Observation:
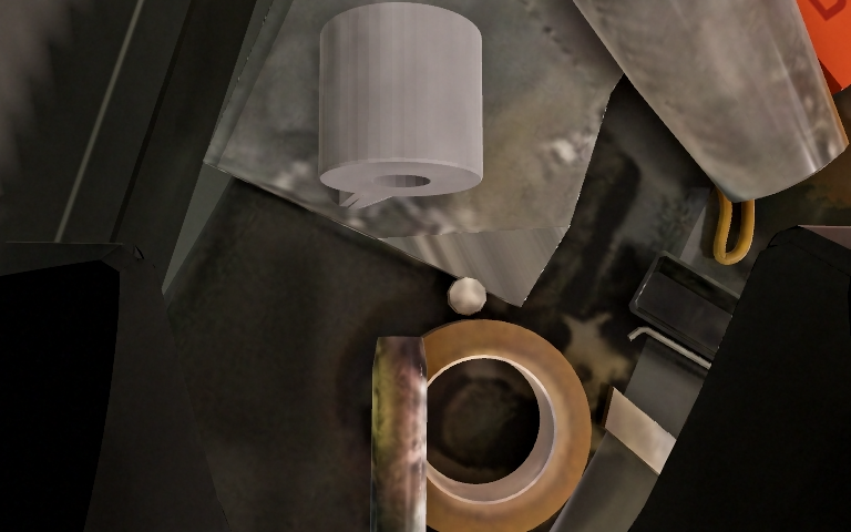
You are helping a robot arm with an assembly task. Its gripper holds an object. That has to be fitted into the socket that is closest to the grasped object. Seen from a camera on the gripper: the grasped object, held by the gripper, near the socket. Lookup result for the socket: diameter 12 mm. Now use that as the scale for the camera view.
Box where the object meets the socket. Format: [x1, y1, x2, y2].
[240, 0, 770, 530]
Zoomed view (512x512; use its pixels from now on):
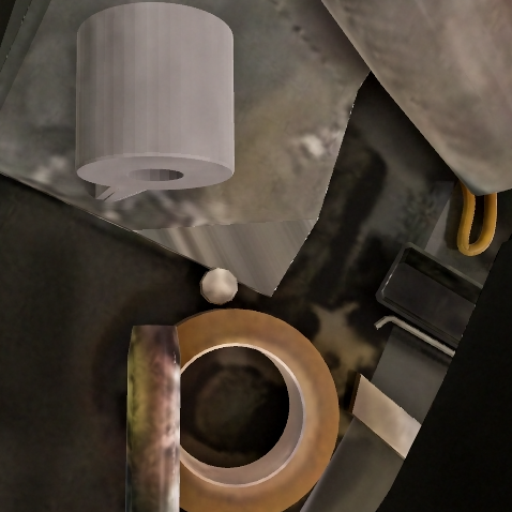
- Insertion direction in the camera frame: [0.00, -1.00, 0.07]
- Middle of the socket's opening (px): [155, 175]
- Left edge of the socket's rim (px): [126, 175]
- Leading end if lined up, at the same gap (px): [154, 326]
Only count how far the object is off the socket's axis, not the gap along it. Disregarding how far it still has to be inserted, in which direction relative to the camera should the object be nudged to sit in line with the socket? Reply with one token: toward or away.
toward
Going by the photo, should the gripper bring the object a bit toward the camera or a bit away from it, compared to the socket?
A bit toward the camera, 2.7 mm.
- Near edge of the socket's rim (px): [155, 168]
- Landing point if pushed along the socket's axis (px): [154, 177]
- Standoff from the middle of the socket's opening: 31.1 mm
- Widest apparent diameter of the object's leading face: 45 px
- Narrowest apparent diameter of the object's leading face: 2 px
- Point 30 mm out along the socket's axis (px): [155, 321]
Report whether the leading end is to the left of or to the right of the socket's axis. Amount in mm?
Left, 0.1 mm
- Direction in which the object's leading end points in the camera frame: [0.01, -0.99, 0.17]
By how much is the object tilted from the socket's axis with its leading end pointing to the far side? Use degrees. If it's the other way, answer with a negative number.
5
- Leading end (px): [154, 326]
